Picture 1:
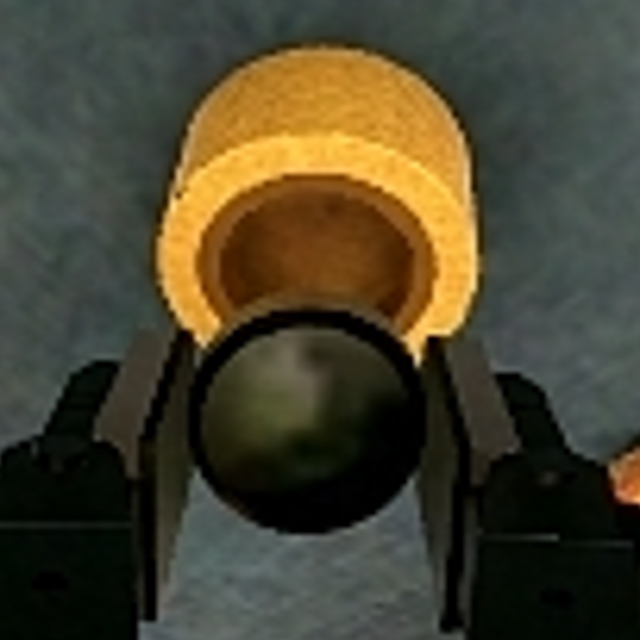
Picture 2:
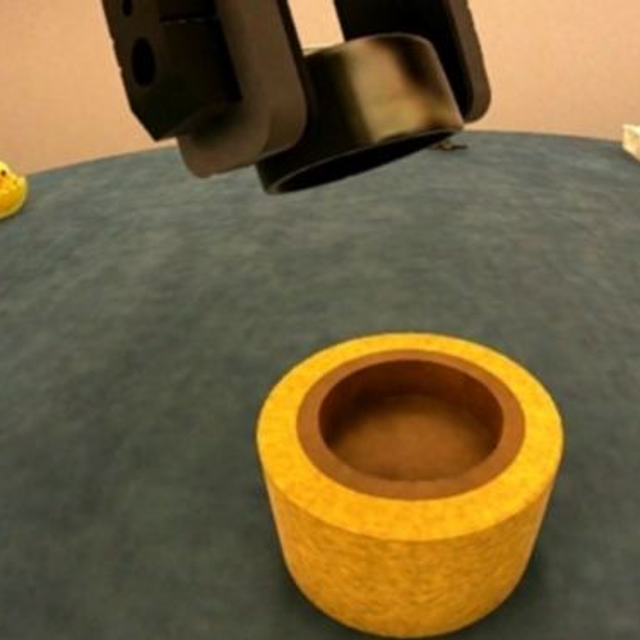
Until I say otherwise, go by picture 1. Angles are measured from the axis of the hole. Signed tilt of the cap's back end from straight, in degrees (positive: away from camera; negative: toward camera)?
-27°

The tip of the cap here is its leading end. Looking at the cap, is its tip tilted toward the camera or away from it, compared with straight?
away

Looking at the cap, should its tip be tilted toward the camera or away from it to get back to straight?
toward

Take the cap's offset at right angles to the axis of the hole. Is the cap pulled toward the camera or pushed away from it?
pulled

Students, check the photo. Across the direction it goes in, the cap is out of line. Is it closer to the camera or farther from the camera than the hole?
Closer
